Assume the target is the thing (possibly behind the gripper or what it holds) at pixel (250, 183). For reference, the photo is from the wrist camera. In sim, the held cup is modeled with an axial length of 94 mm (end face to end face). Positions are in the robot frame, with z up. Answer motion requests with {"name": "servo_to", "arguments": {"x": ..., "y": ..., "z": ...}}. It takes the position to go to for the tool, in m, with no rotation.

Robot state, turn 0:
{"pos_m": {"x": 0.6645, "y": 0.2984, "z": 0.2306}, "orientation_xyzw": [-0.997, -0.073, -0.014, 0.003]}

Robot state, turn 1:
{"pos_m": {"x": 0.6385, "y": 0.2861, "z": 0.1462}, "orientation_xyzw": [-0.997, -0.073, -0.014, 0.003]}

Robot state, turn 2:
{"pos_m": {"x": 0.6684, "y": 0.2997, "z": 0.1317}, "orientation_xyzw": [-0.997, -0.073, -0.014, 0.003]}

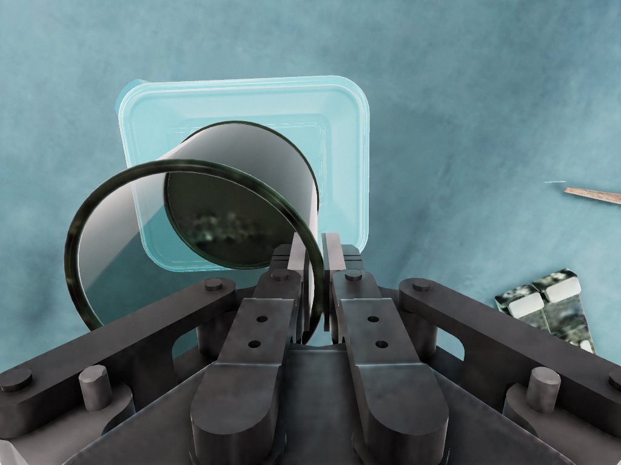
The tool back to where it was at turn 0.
{"name": "servo_to", "arguments": {"x": 0.6645, "y": 0.2984, "z": 0.2306}}
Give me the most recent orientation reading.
[-0.997, -0.073, -0.014, 0.003]
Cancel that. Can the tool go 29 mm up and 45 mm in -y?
{"name": "servo_to", "arguments": {"x": 0.6684, "y": 0.2547, "z": 0.1607}}
